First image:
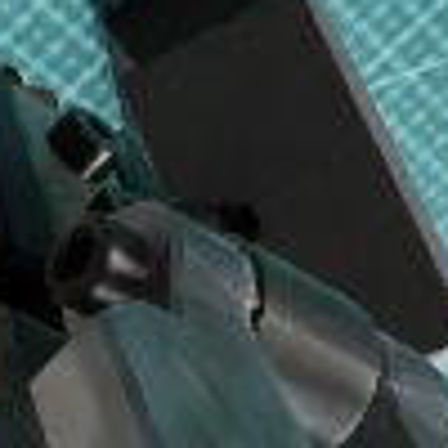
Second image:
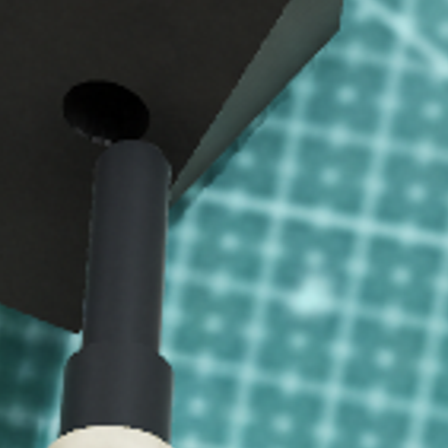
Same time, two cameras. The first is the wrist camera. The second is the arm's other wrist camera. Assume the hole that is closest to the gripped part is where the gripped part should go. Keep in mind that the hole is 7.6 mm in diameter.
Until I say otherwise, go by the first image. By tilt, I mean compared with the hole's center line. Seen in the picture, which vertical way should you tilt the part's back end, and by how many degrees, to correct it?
Up, 8°

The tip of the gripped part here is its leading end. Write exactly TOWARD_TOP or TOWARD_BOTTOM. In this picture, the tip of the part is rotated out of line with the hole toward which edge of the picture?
TOWARD_TOP

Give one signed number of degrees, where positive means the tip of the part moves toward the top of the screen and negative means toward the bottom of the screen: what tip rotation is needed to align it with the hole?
-8

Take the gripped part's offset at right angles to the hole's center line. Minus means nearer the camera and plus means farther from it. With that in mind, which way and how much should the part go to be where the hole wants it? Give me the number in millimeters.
-3.6 mm

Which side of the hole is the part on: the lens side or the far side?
the far side

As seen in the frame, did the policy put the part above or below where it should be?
Below

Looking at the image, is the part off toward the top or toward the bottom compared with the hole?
It's off toward the bottom of the image.
